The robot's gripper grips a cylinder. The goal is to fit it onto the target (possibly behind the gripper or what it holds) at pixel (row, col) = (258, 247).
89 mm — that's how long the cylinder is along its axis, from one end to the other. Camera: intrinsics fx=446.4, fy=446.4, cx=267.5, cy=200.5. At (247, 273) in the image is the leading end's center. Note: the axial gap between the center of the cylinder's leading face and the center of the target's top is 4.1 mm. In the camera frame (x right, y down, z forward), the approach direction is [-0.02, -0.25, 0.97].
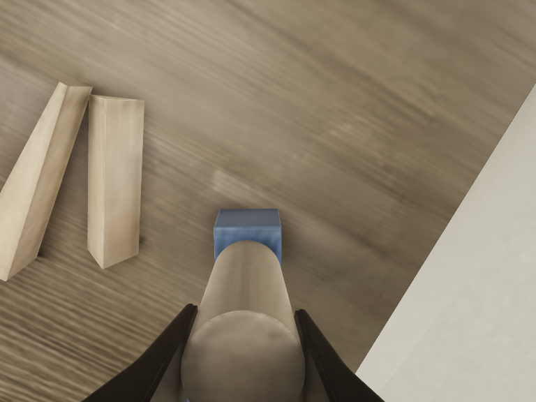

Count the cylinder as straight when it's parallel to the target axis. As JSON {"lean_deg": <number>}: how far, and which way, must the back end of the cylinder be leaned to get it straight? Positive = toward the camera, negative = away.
{"lean_deg": -9}
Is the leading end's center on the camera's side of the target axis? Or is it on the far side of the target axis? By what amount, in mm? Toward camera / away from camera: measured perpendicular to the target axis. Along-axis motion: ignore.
Far side, 5 mm
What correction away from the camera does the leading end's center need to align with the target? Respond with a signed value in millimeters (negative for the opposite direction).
-5
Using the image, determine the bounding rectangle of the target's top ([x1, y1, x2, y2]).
[213, 226, 281, 289]
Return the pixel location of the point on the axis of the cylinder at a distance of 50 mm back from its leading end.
(245, 313)
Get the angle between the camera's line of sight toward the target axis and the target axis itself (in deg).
22°
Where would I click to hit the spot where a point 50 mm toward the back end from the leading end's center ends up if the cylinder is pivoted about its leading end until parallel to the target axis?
(243, 336)
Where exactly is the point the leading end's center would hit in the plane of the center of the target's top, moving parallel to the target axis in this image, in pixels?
(247, 269)
